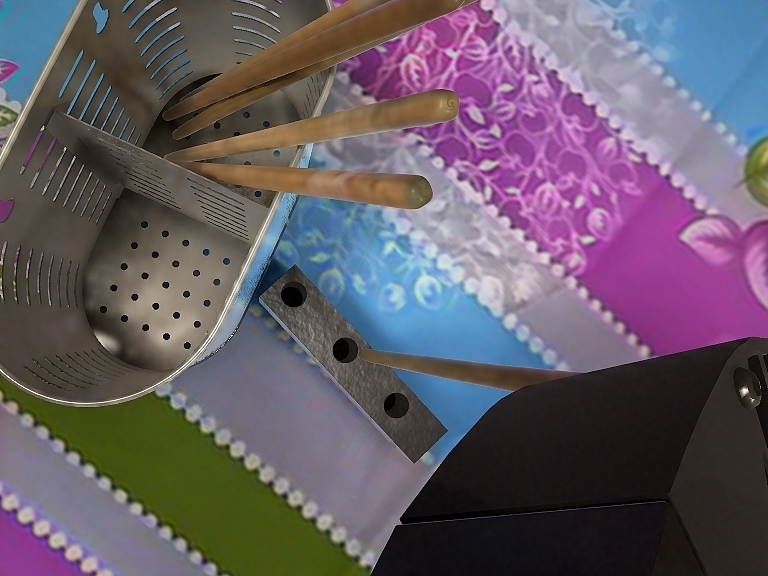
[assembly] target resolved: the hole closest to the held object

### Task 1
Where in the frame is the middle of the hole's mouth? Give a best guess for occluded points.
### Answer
[345, 350]

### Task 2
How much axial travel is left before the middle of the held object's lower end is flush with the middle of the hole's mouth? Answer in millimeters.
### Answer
Can't tell exactly from nearly end-on: about 0 to 9 mm. A side view would help.

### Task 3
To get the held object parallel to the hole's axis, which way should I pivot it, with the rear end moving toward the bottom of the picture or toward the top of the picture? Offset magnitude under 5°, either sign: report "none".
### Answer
none

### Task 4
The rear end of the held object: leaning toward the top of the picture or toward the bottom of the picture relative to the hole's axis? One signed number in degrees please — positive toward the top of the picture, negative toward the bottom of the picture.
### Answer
-1

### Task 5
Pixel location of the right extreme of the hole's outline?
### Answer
[358, 350]

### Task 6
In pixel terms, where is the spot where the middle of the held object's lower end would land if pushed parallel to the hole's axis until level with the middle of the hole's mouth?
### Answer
[361, 354]

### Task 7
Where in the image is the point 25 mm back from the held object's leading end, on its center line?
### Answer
[381, 357]

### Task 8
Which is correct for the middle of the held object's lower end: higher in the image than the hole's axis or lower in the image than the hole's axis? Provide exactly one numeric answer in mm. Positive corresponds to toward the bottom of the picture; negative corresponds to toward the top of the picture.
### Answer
1.6

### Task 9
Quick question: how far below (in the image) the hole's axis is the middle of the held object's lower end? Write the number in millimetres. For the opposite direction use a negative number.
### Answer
1.6

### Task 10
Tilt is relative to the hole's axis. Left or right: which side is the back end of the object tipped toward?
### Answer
Right

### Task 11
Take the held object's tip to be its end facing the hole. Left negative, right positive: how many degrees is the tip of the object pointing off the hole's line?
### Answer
-9°

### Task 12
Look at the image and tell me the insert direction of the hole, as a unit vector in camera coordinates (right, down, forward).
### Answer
[-0.15, 0.06, 0.99]

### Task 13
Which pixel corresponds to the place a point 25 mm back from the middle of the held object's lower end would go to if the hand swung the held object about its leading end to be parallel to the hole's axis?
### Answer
[370, 355]

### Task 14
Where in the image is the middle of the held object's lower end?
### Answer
[362, 354]
